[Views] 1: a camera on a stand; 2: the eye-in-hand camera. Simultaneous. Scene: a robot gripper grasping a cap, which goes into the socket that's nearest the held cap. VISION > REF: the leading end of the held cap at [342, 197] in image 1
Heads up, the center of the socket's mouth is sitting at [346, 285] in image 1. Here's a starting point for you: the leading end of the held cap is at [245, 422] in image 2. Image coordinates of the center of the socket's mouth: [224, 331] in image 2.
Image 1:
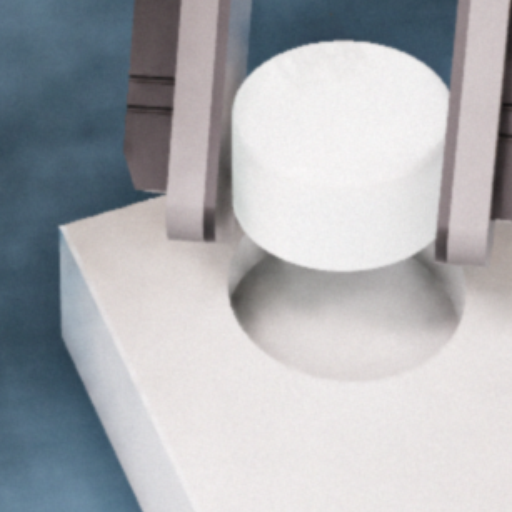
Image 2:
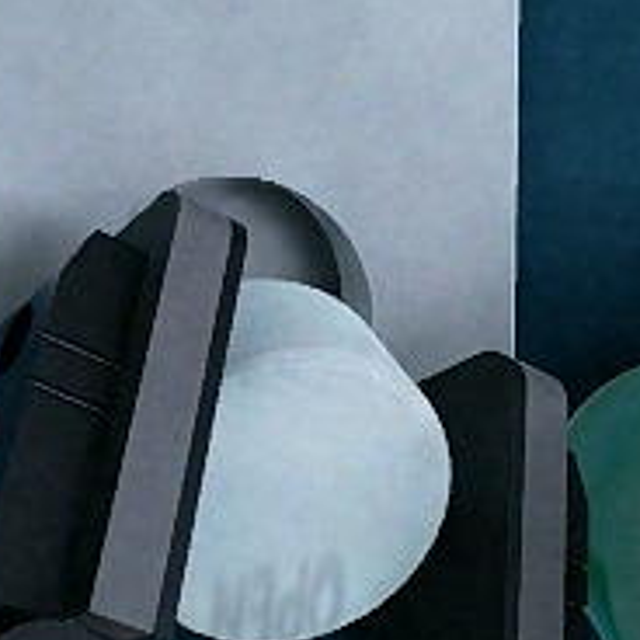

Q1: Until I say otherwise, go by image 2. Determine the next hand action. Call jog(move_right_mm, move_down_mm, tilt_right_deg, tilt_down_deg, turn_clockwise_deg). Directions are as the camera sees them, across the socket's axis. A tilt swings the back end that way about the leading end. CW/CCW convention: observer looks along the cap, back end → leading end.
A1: jog(0.9, -6.1, 0, -9, 0)
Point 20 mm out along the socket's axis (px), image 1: [355, 194]
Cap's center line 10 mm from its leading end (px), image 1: [342, 142]
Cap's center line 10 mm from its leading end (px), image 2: [273, 472]
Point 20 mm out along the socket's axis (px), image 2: [277, 385]
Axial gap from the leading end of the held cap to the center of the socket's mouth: 12 mm
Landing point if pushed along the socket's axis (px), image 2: [216, 386]
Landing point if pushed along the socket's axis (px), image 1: [337, 251]
